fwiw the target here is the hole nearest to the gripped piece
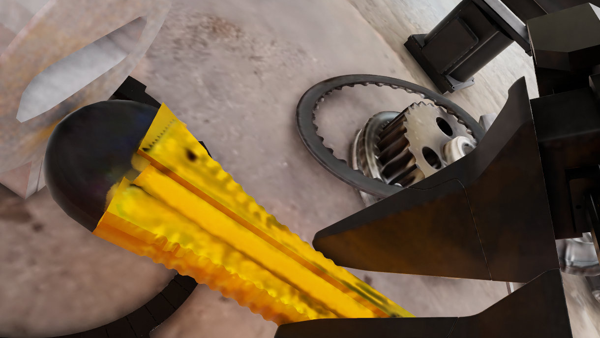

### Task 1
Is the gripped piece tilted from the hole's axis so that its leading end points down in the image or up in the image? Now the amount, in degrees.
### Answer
Down, 3°
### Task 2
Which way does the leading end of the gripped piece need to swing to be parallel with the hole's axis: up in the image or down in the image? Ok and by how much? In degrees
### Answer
Up, 3°
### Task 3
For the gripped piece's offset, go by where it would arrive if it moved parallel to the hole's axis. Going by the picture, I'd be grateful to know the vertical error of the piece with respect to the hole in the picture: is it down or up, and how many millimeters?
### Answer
Down, 15.0 mm
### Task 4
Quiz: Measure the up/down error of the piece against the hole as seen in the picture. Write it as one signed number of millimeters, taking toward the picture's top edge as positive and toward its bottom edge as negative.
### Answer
-15.0 mm
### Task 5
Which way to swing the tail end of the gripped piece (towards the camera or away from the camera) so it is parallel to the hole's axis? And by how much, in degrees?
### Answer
Away, 3°
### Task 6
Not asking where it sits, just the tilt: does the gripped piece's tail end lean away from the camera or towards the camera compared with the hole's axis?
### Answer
Towards
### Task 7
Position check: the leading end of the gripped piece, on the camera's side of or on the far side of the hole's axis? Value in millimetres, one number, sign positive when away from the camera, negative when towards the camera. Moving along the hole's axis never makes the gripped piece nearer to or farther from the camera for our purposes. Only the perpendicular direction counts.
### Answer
14.7
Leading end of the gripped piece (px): (65, 121)
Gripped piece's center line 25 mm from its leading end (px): (145, 174)
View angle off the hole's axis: 72°
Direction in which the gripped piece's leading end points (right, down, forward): [-0.81, -0.57, -0.15]
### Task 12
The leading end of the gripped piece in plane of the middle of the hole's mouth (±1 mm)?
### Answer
Yes
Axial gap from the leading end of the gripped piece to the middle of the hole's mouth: 0.5 mm
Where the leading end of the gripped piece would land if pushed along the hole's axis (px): (63, 120)
